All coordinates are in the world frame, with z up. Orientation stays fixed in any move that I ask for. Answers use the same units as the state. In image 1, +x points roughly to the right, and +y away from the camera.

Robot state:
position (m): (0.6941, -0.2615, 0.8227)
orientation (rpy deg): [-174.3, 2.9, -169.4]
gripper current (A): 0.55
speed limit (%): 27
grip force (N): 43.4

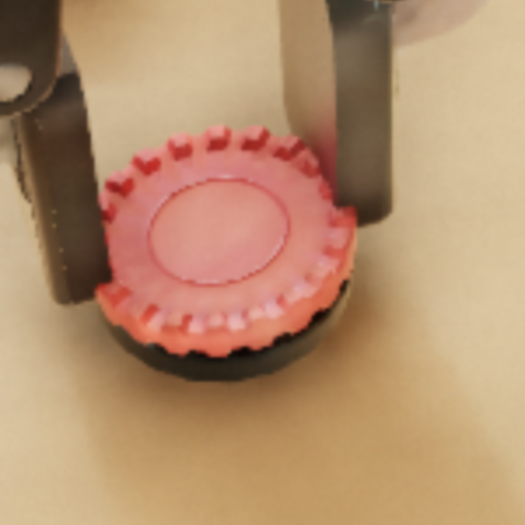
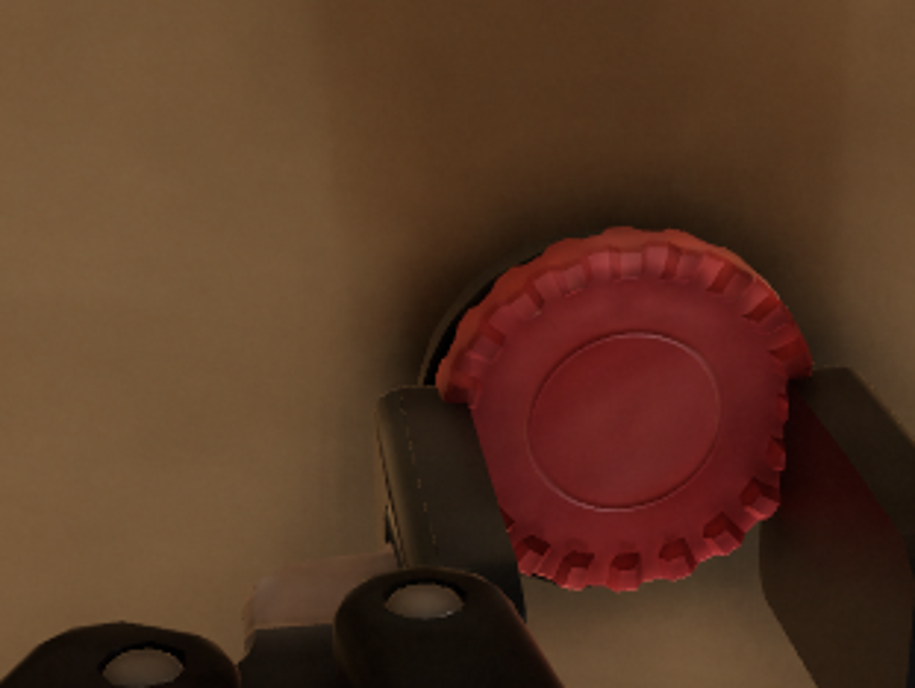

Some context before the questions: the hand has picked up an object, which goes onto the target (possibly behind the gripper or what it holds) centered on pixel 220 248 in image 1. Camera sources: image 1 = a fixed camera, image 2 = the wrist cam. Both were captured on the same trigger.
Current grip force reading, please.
43.4 N
